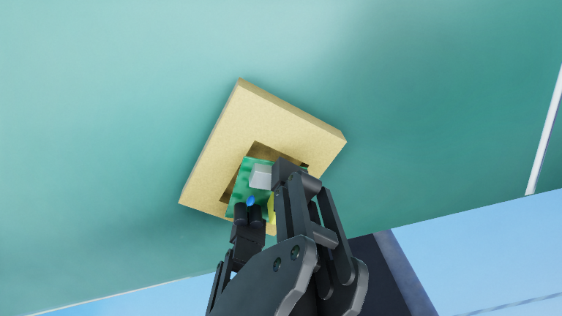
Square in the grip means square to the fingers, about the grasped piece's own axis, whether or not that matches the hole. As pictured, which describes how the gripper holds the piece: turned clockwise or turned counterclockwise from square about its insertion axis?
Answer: It's held turned counterclockwise from square.
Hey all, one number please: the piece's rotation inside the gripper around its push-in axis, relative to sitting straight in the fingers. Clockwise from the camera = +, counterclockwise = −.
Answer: -13°
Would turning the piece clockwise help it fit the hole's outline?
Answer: Yes.
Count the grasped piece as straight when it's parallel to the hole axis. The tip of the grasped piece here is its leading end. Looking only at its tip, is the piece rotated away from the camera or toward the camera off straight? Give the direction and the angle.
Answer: Toward the camera, 7°
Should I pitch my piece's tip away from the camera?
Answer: Yes.
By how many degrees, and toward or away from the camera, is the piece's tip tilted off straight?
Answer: 7 degrees, toward the camera.
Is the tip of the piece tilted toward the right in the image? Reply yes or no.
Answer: no
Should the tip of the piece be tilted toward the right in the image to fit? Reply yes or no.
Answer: yes
